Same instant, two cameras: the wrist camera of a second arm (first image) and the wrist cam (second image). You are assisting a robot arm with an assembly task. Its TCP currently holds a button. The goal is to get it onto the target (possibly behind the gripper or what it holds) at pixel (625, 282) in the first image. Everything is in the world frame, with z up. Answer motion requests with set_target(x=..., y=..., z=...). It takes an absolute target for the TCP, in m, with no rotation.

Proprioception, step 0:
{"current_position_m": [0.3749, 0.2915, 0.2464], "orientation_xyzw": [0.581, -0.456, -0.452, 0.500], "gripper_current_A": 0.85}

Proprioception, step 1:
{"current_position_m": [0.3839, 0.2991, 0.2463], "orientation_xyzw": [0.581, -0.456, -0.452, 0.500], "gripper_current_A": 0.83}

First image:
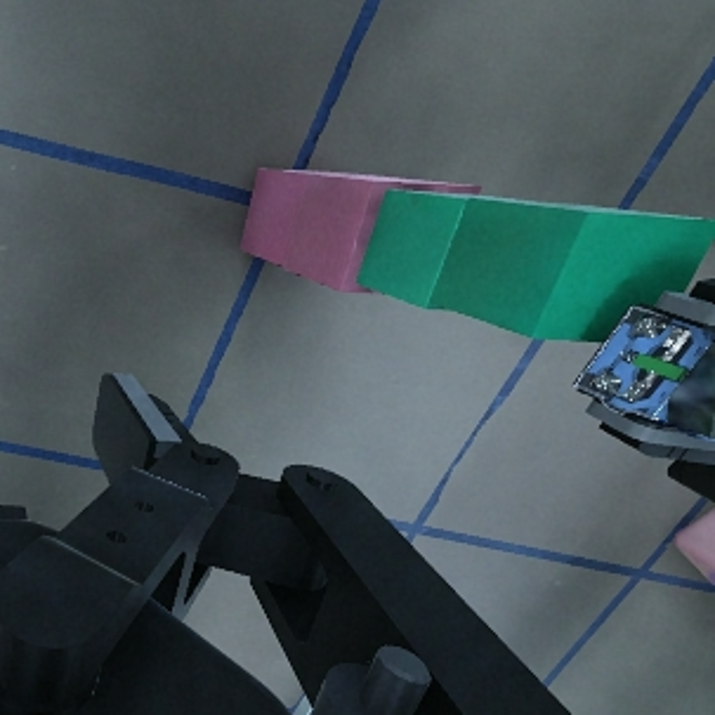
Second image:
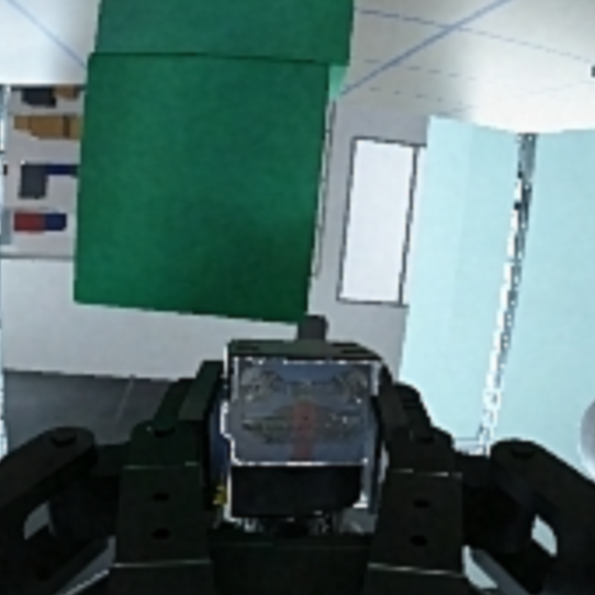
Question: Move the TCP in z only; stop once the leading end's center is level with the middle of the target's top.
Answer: set_target(x=0.3839, y=0.2991, z=0.2357)
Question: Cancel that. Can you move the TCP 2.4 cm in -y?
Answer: set_target(x=0.3839, y=0.2751, z=0.2463)
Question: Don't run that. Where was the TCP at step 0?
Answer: [0.3749, 0.2915, 0.2464]
